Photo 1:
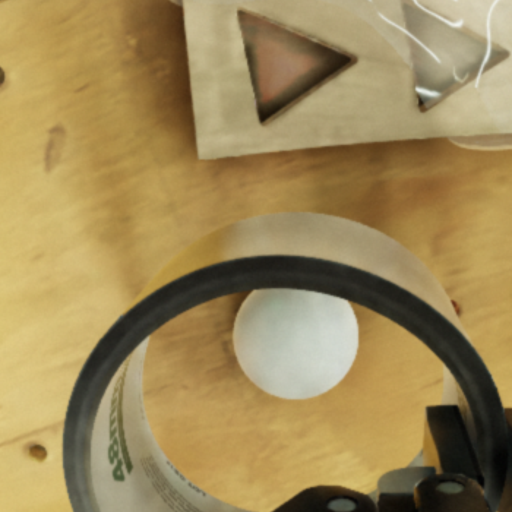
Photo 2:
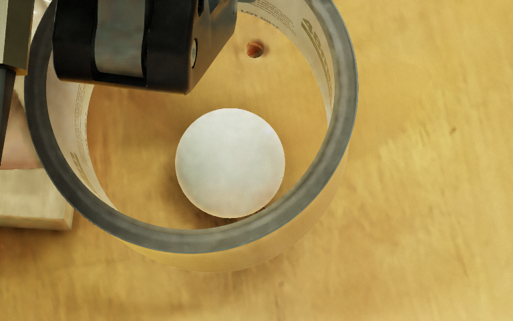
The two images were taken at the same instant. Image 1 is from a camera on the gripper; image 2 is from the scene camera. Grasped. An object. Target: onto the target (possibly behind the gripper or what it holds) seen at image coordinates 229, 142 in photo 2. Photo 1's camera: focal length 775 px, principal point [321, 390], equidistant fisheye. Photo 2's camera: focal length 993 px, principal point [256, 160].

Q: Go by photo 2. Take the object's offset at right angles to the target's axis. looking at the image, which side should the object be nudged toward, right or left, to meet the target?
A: right
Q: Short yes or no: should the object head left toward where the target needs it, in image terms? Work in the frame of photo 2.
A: No
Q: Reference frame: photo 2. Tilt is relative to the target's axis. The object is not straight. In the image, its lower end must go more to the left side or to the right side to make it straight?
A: left
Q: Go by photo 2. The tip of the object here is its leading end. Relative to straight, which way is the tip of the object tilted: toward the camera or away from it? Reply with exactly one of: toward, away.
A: away
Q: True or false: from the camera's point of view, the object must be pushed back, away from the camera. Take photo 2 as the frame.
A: True
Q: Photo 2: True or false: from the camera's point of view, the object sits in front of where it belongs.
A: True
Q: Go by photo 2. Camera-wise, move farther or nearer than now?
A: Farther
